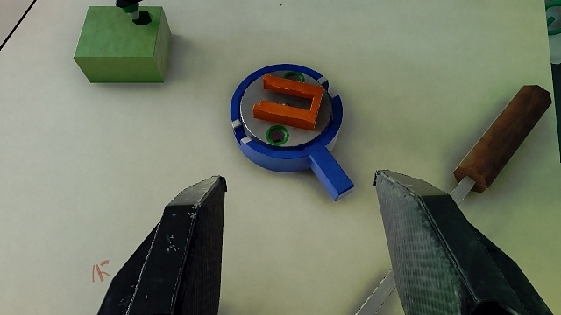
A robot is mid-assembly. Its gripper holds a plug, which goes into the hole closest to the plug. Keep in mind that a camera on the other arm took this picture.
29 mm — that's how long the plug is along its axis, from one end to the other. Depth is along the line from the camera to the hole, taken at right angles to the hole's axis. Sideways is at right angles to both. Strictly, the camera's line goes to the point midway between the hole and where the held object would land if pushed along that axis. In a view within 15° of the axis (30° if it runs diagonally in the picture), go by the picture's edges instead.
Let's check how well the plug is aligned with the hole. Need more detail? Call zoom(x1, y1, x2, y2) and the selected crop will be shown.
zoom(70, 0, 170, 100)
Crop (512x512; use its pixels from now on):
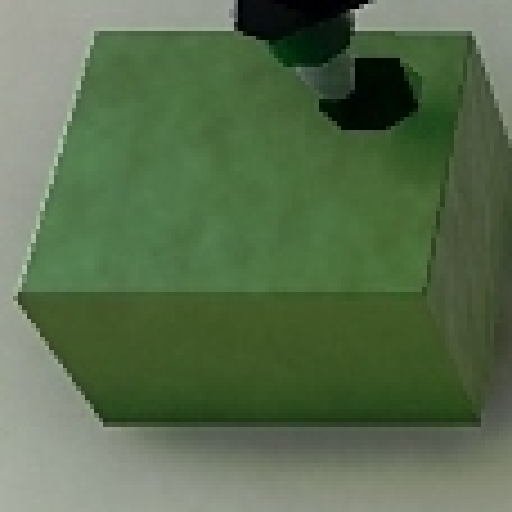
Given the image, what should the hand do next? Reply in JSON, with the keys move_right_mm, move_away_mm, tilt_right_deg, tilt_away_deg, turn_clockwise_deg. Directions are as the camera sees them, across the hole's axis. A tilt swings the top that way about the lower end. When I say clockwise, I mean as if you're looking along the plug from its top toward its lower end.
{"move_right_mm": 3.8, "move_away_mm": 0.6, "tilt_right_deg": 3, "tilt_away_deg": 0, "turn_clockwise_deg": 0}
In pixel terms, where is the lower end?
[337, 88]
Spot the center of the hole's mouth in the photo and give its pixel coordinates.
[371, 93]
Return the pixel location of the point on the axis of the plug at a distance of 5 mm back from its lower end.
[323, 59]
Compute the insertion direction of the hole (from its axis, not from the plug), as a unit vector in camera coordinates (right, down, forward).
[-0.01, 0.44, 0.90]
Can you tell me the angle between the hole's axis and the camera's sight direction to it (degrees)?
49°
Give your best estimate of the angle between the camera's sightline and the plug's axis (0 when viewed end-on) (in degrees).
49°
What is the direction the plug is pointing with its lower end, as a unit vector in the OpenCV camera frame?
[0.03, 0.41, 0.91]
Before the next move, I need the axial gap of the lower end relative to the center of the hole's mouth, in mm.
3 mm
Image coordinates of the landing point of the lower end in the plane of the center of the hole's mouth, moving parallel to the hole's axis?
[344, 105]
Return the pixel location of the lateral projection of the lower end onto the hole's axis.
[364, 76]
